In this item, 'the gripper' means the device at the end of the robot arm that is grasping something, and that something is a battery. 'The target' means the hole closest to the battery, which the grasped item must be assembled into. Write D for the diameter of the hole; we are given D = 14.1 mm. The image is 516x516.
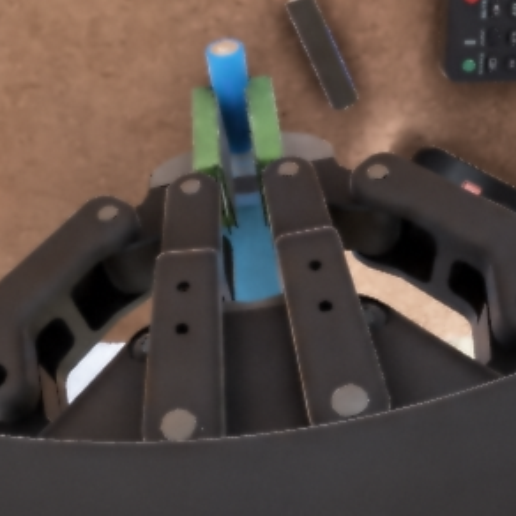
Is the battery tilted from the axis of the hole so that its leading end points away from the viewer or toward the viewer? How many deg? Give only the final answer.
away, 20.6°
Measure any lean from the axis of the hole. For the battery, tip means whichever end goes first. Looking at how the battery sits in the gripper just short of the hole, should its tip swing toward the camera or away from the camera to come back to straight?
Its tip should swing 20.6° toward the camera.
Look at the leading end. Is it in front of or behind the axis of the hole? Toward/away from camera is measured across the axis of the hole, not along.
behind
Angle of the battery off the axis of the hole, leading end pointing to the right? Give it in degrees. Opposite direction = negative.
2.3
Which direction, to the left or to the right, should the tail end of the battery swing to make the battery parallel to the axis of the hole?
right
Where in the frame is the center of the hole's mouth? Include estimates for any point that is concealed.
(246, 184)
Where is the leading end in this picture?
(243, 164)
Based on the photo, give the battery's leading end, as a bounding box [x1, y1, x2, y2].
[226, 153, 259, 175]
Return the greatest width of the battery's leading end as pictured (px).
33 px
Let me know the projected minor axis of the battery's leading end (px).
22 px
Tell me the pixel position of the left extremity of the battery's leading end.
(226, 166)
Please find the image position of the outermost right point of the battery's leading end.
(259, 161)
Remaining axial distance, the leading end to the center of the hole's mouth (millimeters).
6.0 mm
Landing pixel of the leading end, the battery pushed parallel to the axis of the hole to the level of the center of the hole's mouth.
(245, 181)
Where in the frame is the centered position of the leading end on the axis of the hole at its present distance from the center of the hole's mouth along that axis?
(244, 166)
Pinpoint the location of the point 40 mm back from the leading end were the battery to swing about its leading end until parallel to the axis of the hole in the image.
(230, 40)
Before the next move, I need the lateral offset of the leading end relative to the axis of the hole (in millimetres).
2.4 mm
